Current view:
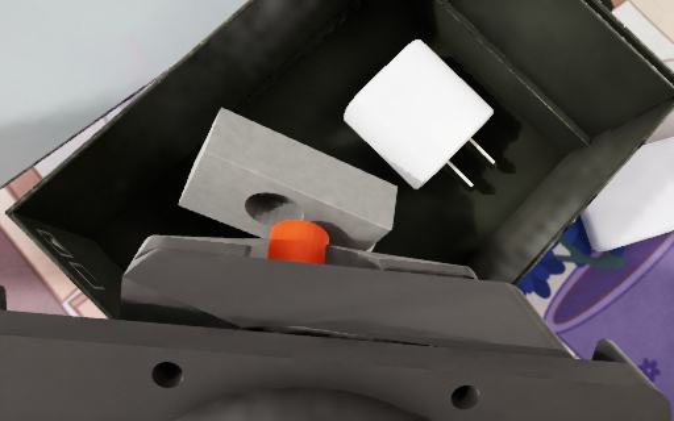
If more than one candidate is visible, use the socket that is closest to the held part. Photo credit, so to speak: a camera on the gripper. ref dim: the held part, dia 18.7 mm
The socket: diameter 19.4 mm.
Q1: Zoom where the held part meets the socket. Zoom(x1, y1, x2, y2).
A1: zoom(180, 120, 370, 310)
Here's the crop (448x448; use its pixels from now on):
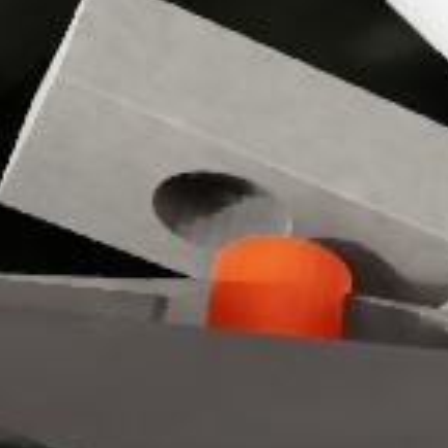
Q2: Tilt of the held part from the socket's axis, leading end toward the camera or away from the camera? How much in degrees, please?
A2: away, 1°
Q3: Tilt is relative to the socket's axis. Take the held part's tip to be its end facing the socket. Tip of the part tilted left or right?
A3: Left
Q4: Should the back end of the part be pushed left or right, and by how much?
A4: Left, 3°
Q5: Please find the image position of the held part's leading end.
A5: [282, 274]
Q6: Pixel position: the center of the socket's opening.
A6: [222, 214]
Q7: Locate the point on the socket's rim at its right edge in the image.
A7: [292, 232]
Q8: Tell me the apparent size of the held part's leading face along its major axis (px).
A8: 138 px
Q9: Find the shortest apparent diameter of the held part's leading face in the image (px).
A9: 73 px
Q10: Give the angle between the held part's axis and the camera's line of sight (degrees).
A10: 58°
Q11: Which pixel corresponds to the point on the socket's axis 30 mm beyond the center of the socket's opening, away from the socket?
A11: [168, 411]
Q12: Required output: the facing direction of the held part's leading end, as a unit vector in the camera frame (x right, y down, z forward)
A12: [0.10, -0.81, 0.57]
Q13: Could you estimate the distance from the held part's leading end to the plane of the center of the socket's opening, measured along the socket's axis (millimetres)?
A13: 5.7 mm
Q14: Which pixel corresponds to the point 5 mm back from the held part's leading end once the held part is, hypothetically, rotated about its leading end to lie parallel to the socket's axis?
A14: [275, 305]
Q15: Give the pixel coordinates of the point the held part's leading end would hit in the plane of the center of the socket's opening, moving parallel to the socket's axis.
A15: [290, 240]
